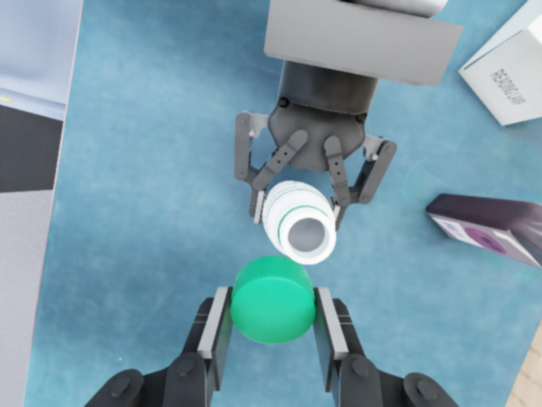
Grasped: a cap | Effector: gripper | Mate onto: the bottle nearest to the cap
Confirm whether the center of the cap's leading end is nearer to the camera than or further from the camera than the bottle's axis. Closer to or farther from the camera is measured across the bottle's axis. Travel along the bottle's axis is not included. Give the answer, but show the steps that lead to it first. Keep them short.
Leading end at (273, 289), bottle at (308, 238)
Gap along the axis ≈ 23.3 mm
Pushed straight on, it lands at (273, 272)
Its miss has a component of 25.9 px further from the camera
Scale that way ≈ 1.55 px/mm
Offset = 25.9 / 1.55 = 16.7 mm
Answer: Further
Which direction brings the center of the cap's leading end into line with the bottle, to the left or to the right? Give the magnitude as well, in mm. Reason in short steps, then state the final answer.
Leading end at (273, 289), bottle at (308, 238)
Gap along the axis ≈ 23.3 mm
Pushed straight on, it lands at (273, 272)
Its miss has a component of 41.7 px to the left
Scale that way ≈ 1.6 px/mm
Offset = 41.7 / 1.6 = 26.1 mm
Answer: Right, 26.1 mm
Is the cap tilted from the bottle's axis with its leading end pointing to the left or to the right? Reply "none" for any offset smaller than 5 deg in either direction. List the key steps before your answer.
Leading end at (273, 289)
10 mm back along its center line: (272, 302)
If it were straight, that would be at (273, 298)
The difference has a component of 1.1 px to the left
At about 2.01 px/mm, that's 1.1 / 2.01 = 0.5 mm
Its back end leans asin(0.5 / 10) = 3° that way, so its leading end points to the right
Answer: none
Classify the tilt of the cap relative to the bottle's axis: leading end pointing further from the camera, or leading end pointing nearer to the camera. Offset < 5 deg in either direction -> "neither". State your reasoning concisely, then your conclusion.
Leading end at (273, 289)
10 mm back along its center line: (272, 302)
If it were straight, that would be at (273, 298)
The difference has a component of 4.2 px further from the camera
At about 1.92 px/mm, that's 4.2 / 1.92 = 2.2 mm
Its back end leans asin(2.2 / 10) = 13° that way, so its leading end points nearer to the camera
Answer: Nearer
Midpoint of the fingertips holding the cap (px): (272, 308)
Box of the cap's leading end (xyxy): [234, 255, 312, 320]
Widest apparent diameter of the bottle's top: 55 px
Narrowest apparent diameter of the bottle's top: 53 px
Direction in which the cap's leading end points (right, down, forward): [0.02, -0.33, 0.94]
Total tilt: 13 deg
